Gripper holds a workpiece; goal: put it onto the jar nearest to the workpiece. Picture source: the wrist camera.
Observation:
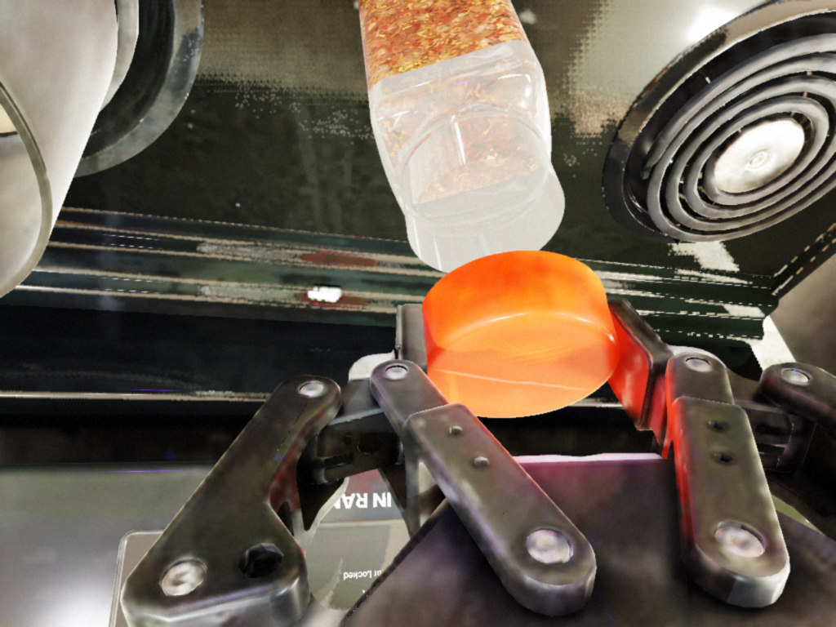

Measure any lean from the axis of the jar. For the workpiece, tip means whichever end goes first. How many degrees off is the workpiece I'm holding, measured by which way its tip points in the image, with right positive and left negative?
4.3°

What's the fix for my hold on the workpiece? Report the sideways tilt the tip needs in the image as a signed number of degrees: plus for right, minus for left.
-4.3°

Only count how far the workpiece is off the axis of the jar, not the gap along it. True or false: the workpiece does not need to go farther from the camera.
True

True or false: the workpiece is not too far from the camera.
False

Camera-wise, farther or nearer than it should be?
Farther

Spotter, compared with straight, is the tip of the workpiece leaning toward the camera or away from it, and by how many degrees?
Away from the camera, 2.2°

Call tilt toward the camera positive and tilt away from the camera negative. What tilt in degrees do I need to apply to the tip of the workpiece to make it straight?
+2.2°
